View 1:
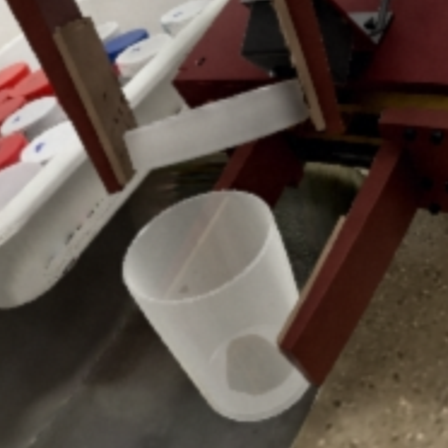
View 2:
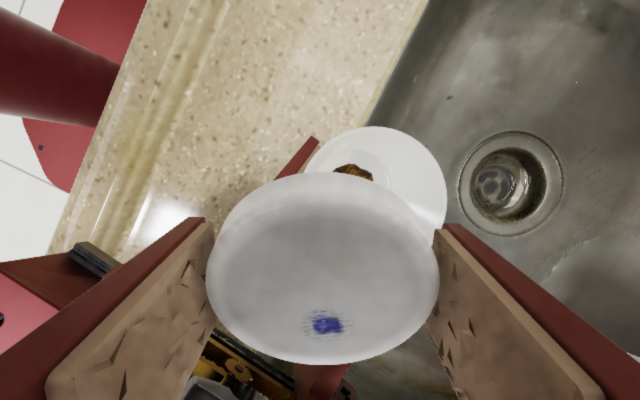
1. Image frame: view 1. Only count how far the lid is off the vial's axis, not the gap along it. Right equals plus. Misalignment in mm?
15.8 mm

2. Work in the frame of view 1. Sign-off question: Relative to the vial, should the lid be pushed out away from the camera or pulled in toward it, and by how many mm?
In toward the camera, 6.7 mm

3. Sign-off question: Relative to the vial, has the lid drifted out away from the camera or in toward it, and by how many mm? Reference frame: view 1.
Out away from the camera, 6.7 mm

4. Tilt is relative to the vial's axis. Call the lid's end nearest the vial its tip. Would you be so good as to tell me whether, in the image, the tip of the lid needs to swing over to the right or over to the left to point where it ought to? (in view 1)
It needs to swing 7° over to the right.

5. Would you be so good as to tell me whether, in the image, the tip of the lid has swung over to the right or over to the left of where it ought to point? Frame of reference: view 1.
It has swung 7° over to the left.

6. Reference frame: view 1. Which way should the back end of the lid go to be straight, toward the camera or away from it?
Toward the camera, by 23°.

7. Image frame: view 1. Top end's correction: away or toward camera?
toward

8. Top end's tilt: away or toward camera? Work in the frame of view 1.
away
